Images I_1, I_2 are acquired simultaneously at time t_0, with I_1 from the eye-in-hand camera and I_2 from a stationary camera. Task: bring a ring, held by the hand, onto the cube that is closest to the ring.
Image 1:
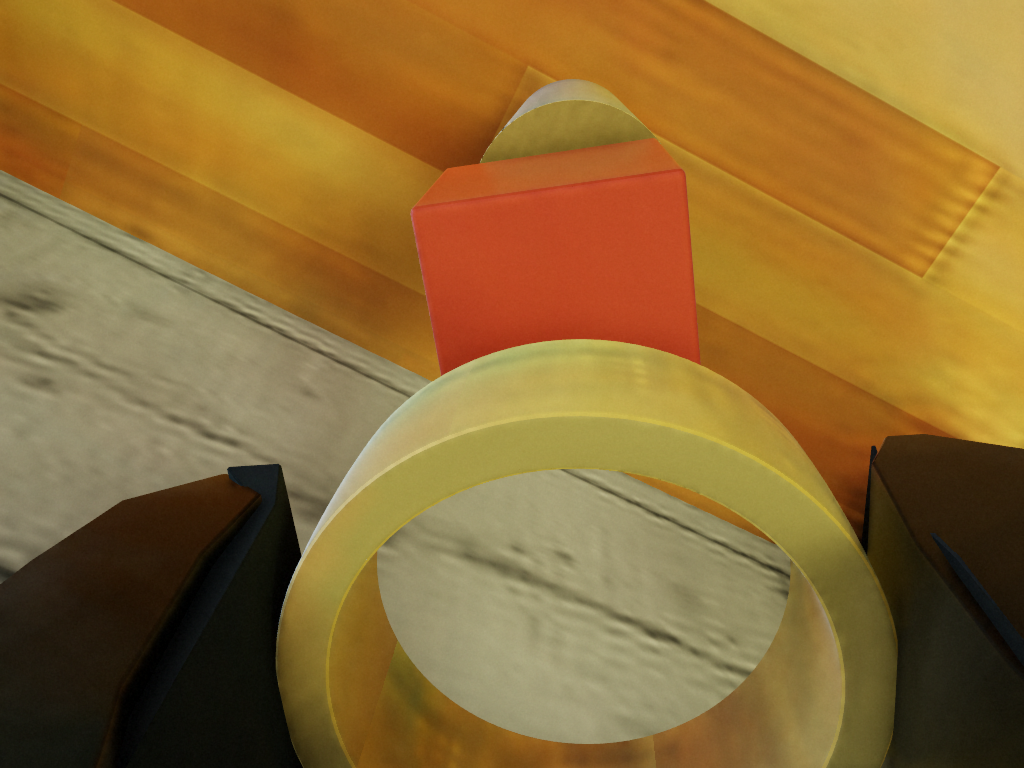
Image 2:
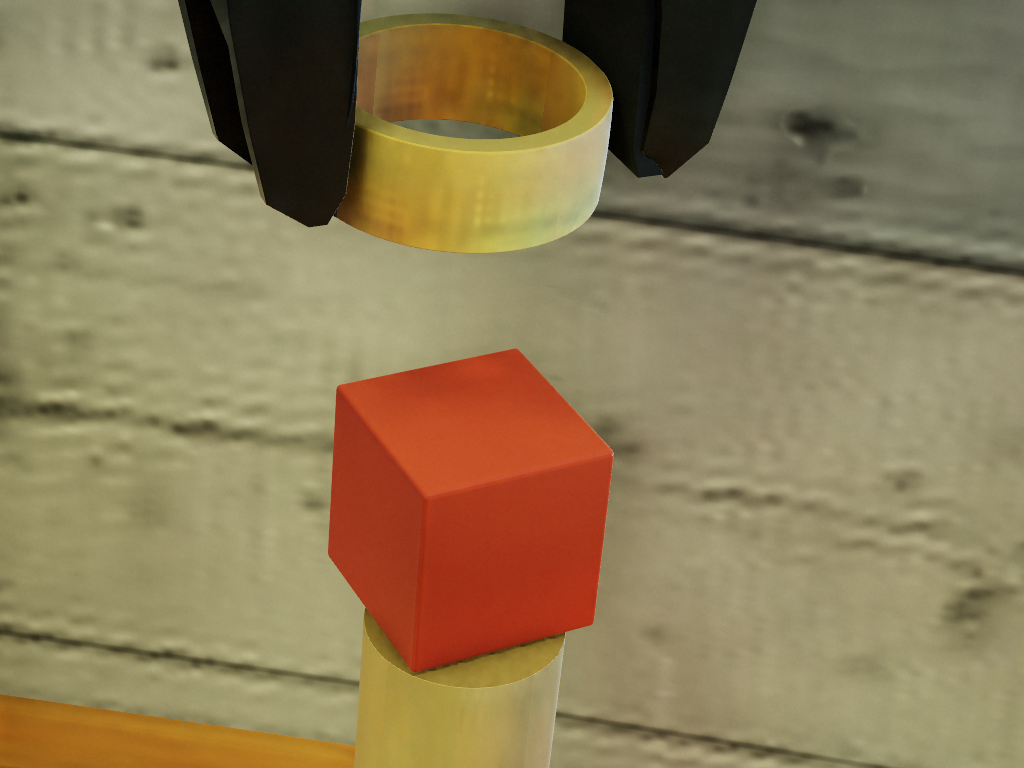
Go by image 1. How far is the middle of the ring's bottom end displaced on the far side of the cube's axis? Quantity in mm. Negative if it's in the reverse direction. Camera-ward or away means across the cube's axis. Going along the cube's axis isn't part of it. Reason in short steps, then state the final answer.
Image 1: leading end at [579, 577], cube at [562, 322]
Image 2: leading end at [450, 177], cube at [473, 416]
Let g be the gap along the axis, d the offset away from image 1's camera, and s the offset to the right in image 1
s ≈ 1.5 mm
In image 1 it looks 20.7 mm out along the axis: 0.29 g + 0.96 d - 0.03 s = 20.7
In image 2 it looks 32.0 mm out along the axis: 0.83 g + 0.51 d - 0.21 s = 32.0
Solving: g = 31.5 mm, d = 12.1 mm
Final answer: +12.1
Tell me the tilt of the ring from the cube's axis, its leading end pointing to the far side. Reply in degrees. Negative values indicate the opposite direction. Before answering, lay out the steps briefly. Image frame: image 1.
Leading end at [579, 577]
10 mm back along its center line: [579, 655]
If it were straight, that would be at [581, 657]
The difference has a component of 2.2 px to the near side
At about 11.66 px/mm, that's 2.2 / 11.66 = 0.2 mm
Its rear end leans asin(0.2 / 10) = 1° that way, so its leading end points to the far side
Final answer: +1
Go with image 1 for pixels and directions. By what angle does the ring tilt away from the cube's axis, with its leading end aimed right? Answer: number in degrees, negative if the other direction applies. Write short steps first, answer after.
Leading end at [579, 577]
10 mm back along its center line: [579, 655]
If it were straight, that would be at [581, 657]
The difference has a component of 2.2 px left
At about 14.2 px/mm, that's 2.2 / 14.2 = 0.2 mm
Its rear end leans asin(0.2 / 10) = 1° that way, so its leading end points right
Final answer: +1
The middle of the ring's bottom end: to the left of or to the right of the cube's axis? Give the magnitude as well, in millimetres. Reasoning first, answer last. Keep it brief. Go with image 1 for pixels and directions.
Leading end at [579, 577], cube at [562, 322]
Gap along the axis ≈ 31.3 mm
Pushed straight on, it lands at [576, 424]
Its miss has a component of 13.1 px right
Scale that way ≈ 8.92 px/mm
Offset = 13.1 / 8.92 = 1.5 mm
Final answer: 1.5 mm right
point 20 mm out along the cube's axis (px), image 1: [561, 387]
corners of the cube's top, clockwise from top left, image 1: [406, 206], [687, 167], [707, 429], [453, 456]
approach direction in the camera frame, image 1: [0.06, -0.36, 0.93]
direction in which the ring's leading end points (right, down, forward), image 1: [0.08, -0.34, 0.94]
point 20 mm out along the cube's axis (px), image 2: [485, 293]
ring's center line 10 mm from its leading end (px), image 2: [457, 111]
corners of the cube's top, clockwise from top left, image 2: [333, 382], [518, 344], [617, 451], [424, 496]
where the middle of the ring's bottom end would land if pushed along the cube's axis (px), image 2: [435, 371]
